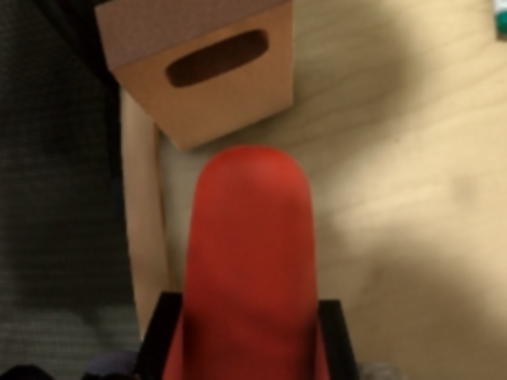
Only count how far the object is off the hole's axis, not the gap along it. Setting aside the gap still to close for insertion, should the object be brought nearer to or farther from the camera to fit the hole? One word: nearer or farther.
nearer
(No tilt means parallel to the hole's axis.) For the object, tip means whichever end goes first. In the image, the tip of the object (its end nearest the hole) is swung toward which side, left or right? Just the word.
right
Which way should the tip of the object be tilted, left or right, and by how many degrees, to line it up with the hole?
Left, 26 degrees
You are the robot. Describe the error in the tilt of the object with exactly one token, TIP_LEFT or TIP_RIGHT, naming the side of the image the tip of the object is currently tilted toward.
TIP_RIGHT
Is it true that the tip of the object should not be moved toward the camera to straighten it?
Yes
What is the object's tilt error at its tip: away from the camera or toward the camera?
The tip is off by 8° toward the camera.
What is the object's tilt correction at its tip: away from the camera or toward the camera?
The tip needs 8° away from the camera.
